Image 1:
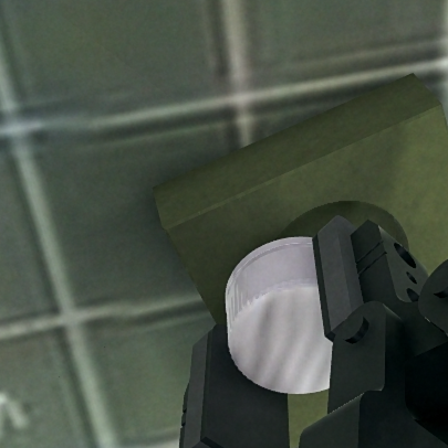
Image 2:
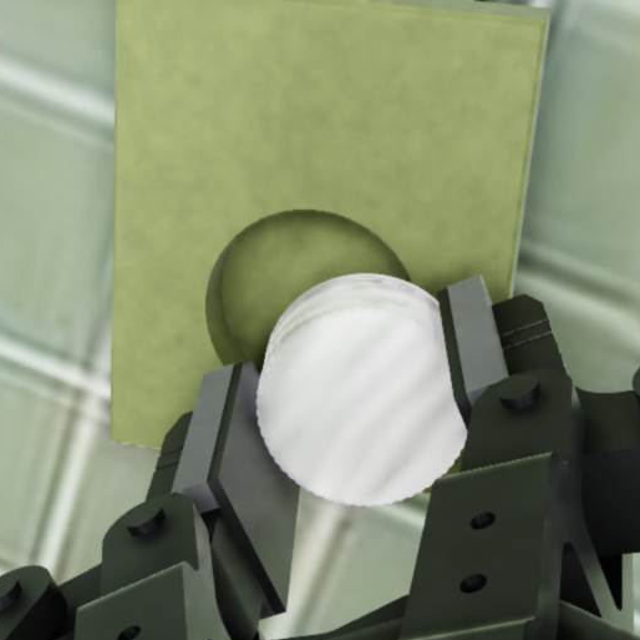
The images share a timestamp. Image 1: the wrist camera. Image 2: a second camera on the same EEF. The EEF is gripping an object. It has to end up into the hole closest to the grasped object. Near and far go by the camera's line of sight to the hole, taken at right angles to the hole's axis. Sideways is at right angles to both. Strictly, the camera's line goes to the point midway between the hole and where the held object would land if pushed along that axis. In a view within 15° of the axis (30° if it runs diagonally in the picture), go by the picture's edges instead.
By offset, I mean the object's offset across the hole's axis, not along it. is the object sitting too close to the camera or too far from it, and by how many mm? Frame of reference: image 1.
too close to the camera, 4 mm
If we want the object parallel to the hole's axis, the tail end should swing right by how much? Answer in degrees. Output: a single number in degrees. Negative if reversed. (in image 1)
9
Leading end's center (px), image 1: [296, 295]
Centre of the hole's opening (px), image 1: [337, 268]
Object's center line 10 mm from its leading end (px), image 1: [301, 324]
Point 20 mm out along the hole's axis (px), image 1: [363, 318]
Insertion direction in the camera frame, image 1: [-0.29, -0.58, 0.76]
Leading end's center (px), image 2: [366, 370]
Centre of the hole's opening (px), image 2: [310, 317]
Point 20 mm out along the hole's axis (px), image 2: [281, 360]
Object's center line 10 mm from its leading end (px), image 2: [364, 396]
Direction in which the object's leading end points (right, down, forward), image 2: [0.05, -0.37, 0.93]
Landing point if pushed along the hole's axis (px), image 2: [375, 351]
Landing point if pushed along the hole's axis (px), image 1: [287, 274]
